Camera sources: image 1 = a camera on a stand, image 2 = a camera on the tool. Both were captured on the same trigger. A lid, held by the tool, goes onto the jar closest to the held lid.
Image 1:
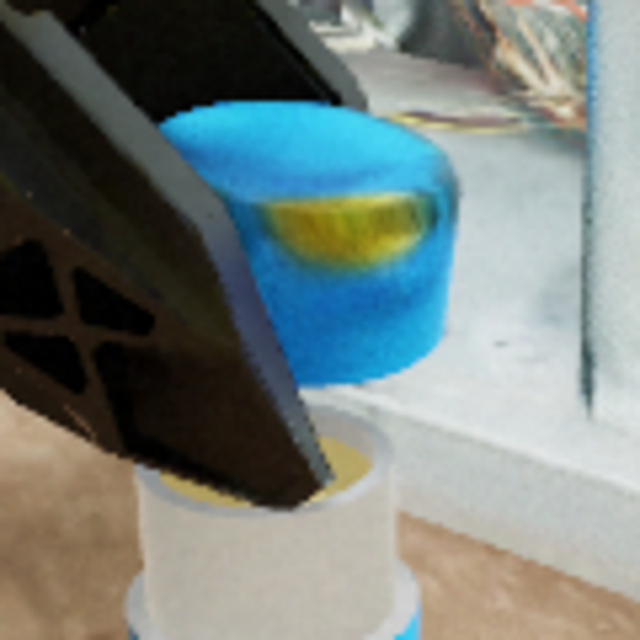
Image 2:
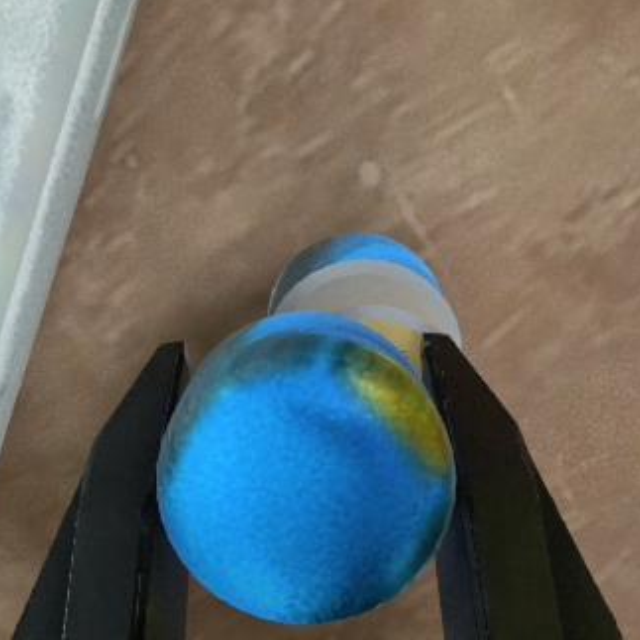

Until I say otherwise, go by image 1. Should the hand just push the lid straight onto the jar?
No. Tilt the lid's back end 7° to the left and 2° further from the camera, pivoting on its leading end. Move the lid 2.8 mm to the left and 8.8 mm nearer to the camera. Then push it straight on.
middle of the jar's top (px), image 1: [264, 456]
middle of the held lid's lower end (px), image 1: [285, 317]
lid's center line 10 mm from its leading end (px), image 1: [293, 230]
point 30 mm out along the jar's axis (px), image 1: [251, 183]
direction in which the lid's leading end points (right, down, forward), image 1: [-0.09, 0.79, 0.61]
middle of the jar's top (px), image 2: [370, 396]
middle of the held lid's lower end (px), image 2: [305, 436]
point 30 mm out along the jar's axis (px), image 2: [390, 503]
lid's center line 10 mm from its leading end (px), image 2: [305, 463]
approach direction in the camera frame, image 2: [0.00, -0.27, 0.96]
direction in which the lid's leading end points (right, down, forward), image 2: [0.01, -0.14, 0.99]
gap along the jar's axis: 11.7 mm
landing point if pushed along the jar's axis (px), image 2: [305, 400]
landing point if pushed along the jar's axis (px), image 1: [289, 418]
